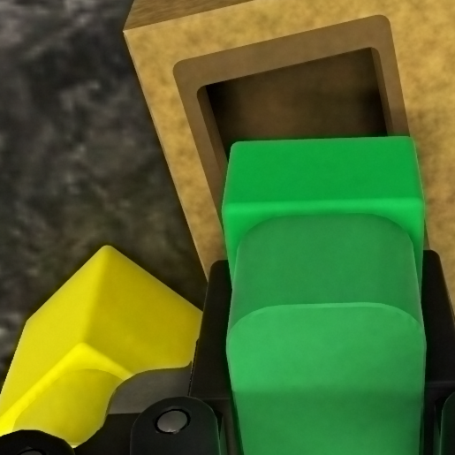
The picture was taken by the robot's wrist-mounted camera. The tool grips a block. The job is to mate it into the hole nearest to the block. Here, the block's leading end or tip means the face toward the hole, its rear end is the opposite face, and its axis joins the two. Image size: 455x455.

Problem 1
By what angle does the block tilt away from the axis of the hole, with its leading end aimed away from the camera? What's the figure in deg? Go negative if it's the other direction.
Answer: -8
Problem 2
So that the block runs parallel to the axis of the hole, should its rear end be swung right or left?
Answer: Right
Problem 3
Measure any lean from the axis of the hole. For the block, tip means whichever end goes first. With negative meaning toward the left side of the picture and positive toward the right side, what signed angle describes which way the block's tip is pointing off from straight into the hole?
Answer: +7°
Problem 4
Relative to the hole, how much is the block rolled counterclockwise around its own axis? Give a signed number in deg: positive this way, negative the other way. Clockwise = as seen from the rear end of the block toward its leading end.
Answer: -9
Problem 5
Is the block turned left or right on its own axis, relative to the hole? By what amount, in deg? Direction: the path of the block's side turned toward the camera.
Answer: Right, 9°
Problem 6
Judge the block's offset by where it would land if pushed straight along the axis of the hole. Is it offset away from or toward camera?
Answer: Away
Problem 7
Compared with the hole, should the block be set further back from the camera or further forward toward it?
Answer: Further forward
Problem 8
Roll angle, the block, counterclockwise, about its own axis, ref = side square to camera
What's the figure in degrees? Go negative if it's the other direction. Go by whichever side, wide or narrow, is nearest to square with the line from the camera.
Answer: 1
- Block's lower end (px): (328, 275)
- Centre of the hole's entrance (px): (323, 218)
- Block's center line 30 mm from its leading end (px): (330, 399)
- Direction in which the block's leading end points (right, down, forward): [-0.01, -0.59, 0.81]
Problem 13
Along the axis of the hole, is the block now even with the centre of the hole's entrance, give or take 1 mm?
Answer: No
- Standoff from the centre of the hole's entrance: 1.06 cm
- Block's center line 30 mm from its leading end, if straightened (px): (347, 379)
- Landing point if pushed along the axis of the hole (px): (323, 246)
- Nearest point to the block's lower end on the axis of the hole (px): (328, 246)
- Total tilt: 10°
